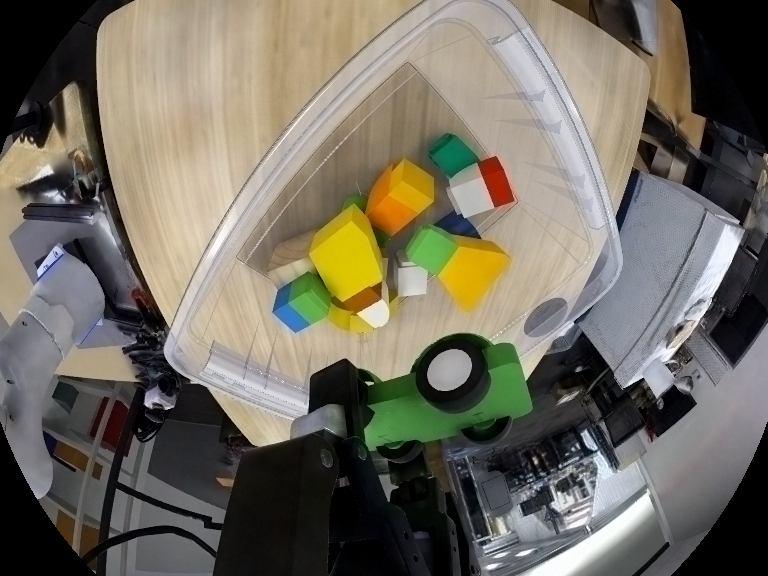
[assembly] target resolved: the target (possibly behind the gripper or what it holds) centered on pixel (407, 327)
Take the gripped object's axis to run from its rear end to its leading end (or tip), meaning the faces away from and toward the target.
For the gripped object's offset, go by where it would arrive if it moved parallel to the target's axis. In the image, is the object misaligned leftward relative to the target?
Yes

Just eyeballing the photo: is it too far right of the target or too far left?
It's too far left.

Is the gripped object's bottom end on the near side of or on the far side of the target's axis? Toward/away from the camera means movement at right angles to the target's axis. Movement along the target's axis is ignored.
Near side

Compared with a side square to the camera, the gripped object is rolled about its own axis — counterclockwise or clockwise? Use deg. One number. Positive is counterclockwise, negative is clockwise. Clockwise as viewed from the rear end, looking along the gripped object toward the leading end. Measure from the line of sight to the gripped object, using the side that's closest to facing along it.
23.0

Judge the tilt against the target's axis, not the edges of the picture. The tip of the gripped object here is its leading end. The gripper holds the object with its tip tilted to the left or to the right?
The tip is tilted to the right.

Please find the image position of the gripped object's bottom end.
[419, 380]

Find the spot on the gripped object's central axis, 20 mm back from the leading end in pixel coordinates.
[421, 418]

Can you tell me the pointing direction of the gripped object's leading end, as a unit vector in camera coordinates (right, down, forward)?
[0.02, -0.64, 0.77]

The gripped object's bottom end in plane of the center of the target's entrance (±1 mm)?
No

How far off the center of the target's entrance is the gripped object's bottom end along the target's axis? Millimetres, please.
45.2 mm

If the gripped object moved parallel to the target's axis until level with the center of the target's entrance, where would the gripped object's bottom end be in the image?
[402, 316]

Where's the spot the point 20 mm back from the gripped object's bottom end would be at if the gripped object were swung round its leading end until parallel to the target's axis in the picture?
[428, 417]
